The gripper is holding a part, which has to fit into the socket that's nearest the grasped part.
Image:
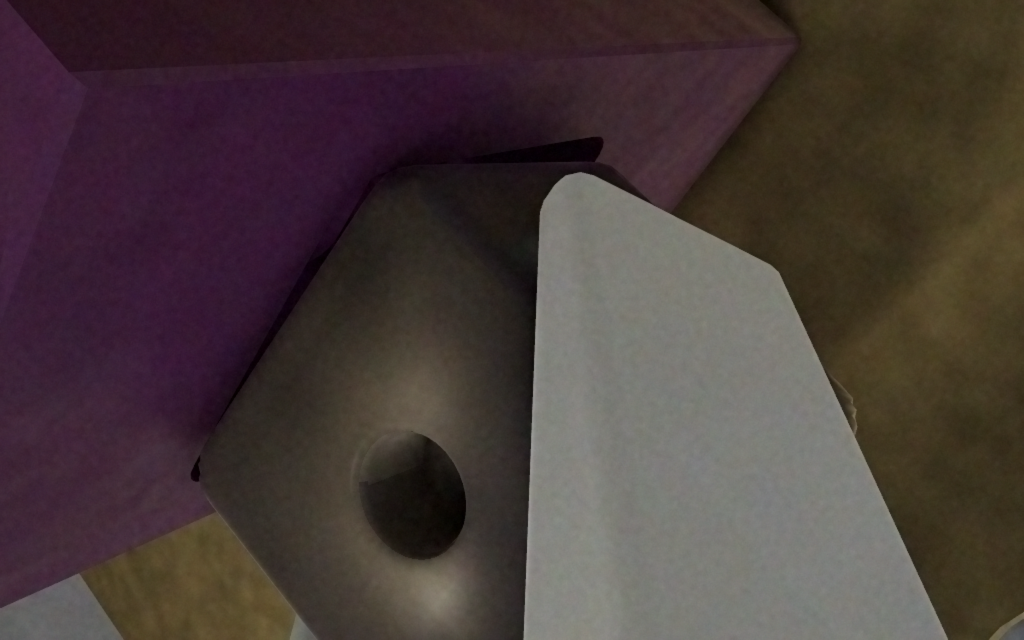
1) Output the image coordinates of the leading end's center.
[401, 299]
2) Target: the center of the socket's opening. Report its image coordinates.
[406, 304]
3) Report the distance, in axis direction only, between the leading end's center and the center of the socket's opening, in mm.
1.0 mm
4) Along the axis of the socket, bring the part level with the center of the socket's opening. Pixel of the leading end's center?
[394, 291]
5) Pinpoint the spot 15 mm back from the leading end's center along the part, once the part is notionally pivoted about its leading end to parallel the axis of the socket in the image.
[513, 422]
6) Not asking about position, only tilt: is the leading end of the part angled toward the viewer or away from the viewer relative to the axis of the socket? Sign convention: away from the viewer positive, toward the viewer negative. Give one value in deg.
+1
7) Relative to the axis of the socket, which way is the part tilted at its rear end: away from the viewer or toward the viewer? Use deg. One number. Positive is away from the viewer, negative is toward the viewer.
-1
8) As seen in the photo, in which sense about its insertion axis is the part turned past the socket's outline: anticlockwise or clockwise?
clockwise
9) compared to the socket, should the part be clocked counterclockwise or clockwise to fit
counterclockwise
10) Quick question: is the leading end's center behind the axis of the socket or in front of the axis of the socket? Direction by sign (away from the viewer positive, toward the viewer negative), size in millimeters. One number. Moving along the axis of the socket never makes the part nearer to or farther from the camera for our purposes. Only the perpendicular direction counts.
-4.4
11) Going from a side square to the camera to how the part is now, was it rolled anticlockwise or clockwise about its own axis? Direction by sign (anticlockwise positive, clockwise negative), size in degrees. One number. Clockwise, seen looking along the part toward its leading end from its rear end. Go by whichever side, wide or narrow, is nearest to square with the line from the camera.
+31
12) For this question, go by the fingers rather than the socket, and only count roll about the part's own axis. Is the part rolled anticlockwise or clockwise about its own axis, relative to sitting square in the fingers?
Clockwise
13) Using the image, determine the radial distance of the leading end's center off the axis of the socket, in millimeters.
4.4 mm
